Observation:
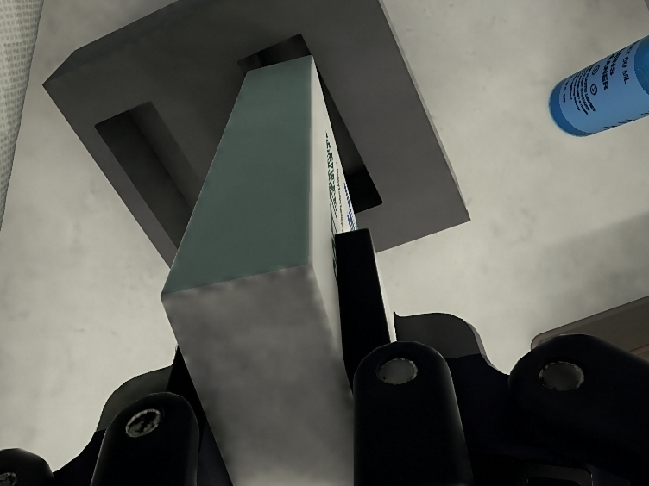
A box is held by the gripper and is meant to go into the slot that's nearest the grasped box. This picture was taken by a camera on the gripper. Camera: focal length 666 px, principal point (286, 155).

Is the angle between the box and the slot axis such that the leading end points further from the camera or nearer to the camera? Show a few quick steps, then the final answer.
If it were straight, the box would be seen about 29° from end-on
It's seen about 22° from end-on
Its back end leans 29 - 22 = 7° nearer to the camera, so its leading end points further from the camera
=> Further
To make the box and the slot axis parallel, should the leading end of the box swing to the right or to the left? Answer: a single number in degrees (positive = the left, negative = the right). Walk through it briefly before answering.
Leading end at (307, 162)
50 mm back along its center line: (305, 238)
If it were straight, that would be at (302, 262)
The difference has a component of 1.8 px to the right
At about 4.16 px/mm, that's 1.8 / 4.16 = 0.4 mm
Its back end leans asin(0.4 / 50) = 0° that way
=> 0
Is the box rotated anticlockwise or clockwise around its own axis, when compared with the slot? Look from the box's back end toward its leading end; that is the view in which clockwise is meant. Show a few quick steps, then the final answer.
Across its leading end, its midline runs from (275, 169) to (338, 154)
Matched to the slot, that would run from (277, 174) to (336, 149)
So it's rolled about 10° clockwise
=> Clockwise
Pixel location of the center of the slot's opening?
(313, 136)
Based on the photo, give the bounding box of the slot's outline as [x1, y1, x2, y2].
[236, 32, 383, 225]
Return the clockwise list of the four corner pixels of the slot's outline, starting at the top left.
(236, 61), (300, 32), (383, 203), (324, 225)
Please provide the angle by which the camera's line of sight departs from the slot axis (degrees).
27°
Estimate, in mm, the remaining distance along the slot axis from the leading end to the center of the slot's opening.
13.5 mm
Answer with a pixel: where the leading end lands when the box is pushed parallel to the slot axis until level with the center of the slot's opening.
(308, 141)
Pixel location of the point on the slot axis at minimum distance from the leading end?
(313, 156)
